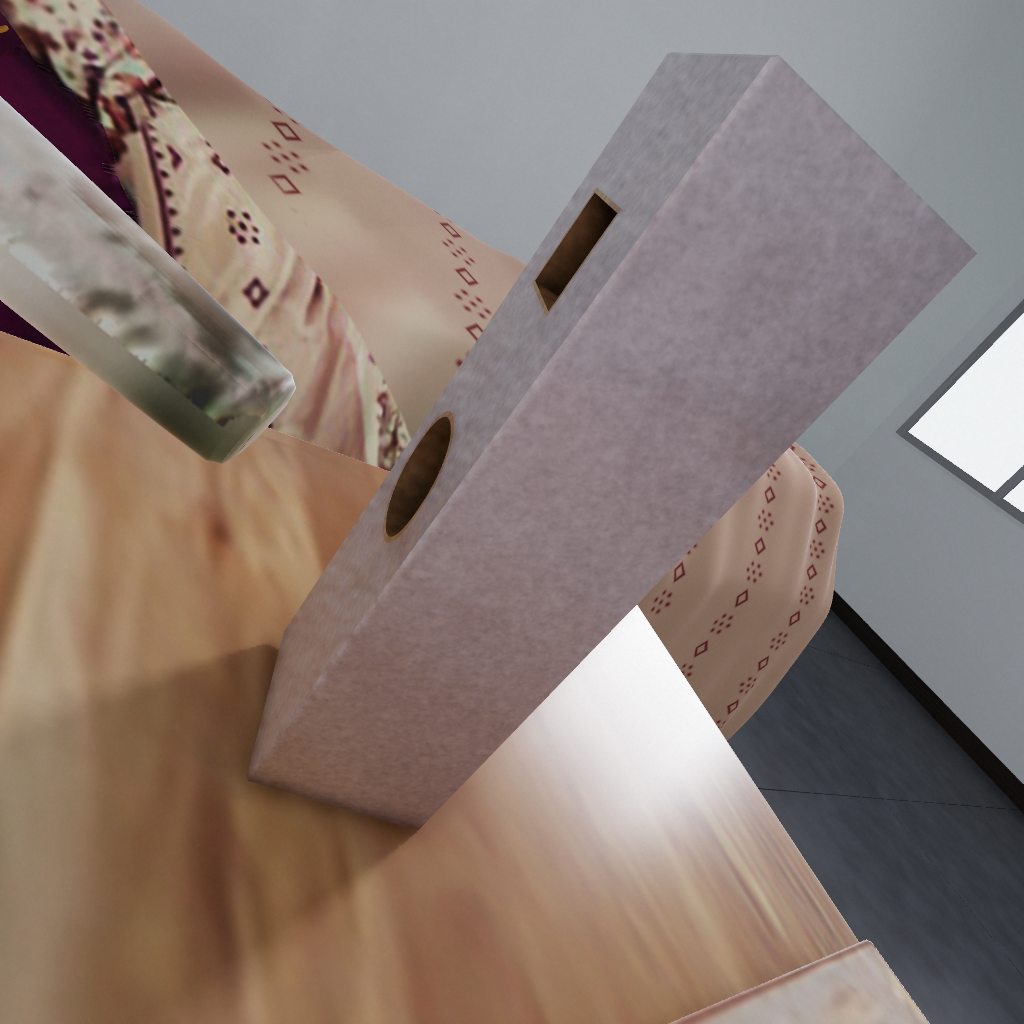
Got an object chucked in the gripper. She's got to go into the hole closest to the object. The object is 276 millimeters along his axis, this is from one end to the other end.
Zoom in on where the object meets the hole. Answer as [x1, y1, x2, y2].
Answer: [0, 20, 600, 620]
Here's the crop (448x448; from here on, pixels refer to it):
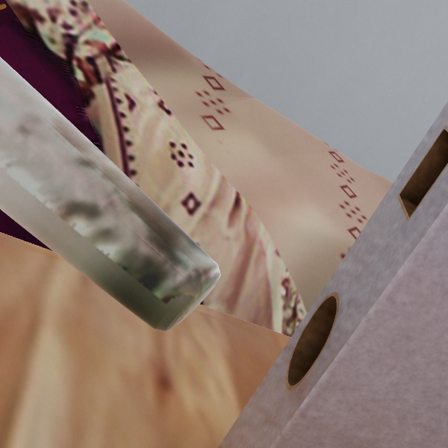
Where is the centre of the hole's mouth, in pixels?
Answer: (311, 340)
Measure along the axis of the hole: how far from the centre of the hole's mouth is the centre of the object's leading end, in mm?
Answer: 29.6 mm
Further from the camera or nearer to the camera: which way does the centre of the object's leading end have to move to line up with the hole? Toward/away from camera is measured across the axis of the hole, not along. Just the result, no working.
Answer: Nearer
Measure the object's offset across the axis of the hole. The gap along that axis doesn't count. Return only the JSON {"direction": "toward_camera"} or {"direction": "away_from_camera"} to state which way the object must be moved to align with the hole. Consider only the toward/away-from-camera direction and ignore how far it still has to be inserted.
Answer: {"direction": "toward_camera"}
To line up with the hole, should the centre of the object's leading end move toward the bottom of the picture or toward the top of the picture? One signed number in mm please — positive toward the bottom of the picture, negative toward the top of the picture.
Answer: -5.4
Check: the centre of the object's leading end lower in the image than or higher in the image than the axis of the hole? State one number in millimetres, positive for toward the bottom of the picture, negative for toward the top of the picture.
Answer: +5.4
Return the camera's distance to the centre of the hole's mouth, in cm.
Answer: 14.1 cm
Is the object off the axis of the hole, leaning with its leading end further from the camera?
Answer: No
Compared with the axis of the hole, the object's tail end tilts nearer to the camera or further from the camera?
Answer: Further
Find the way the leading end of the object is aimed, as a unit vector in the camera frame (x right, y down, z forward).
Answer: [0.71, 0.66, 0.25]
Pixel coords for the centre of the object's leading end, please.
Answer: (196, 304)
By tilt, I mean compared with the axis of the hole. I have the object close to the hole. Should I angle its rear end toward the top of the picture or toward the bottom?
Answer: Bottom
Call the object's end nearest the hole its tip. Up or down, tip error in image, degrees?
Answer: Down 15.5°
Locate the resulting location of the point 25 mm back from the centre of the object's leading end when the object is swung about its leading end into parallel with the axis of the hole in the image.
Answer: (97, 256)
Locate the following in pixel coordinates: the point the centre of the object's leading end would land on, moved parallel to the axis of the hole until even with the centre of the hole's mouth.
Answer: (296, 354)
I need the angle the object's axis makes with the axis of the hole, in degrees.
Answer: 16.9
